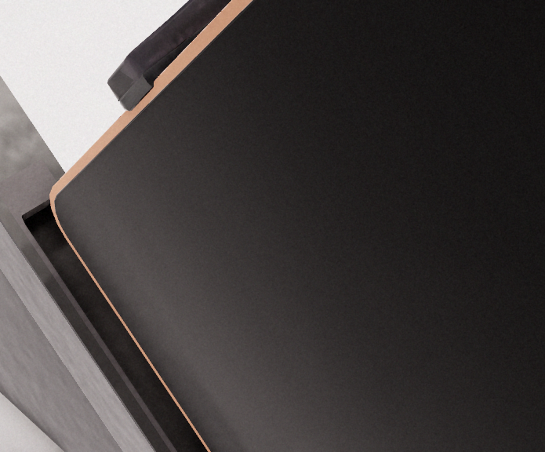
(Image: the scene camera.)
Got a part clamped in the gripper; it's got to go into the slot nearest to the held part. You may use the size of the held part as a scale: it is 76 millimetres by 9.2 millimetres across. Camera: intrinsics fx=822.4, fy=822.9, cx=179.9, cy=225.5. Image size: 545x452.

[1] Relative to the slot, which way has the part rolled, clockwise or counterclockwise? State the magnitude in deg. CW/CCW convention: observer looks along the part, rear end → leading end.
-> 0 degrees

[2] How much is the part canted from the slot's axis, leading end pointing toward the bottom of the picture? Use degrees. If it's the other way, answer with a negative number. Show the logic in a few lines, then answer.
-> Leading end at (152, 334)
50 mm back along its center line: (266, 297)
If it were straight, that would be at (261, 294)
The difference has a component of 4.7 px toward the bottom of the picture
At about 6.08 px/mm, that's 4.7 / 6.08 = 0.8 mm
Its rear end leans asin(0.8 / 50) = 1° that way, so its leading end points toward the top of the picture
Answer: -1

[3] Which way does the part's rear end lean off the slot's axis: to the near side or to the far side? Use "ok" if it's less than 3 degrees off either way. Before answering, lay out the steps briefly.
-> Leading end at (152, 334)
50 mm back along its center line: (266, 297)
If it were straight, that would be at (261, 294)
The difference has a component of 3.4 px to the far side
At about 5.2 px/mm, that's 3.4 / 5.2 = 0.7 mm
Its rear end leans asin(0.7 / 50) = 1° that way, so its leading end points to the near side
Answer: ok

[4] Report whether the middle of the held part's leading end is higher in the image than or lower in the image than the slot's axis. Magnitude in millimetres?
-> 1.3 mm higher

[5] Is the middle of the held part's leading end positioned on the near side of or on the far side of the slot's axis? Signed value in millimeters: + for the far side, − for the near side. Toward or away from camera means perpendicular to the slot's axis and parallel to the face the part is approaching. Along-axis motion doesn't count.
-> 1.7

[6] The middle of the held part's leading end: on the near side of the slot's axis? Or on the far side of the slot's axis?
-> Far side

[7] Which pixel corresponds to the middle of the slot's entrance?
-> (134, 347)

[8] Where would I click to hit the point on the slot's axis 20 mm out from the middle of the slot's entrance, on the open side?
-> (168, 335)

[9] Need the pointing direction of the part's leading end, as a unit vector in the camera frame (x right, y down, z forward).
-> [-0.41, 0.24, 0.88]

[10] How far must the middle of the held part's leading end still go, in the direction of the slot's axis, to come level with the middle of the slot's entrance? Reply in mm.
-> 8.1 mm

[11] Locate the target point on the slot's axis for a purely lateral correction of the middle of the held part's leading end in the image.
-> (147, 342)

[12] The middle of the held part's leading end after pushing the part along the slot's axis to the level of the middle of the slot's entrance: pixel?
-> (139, 339)
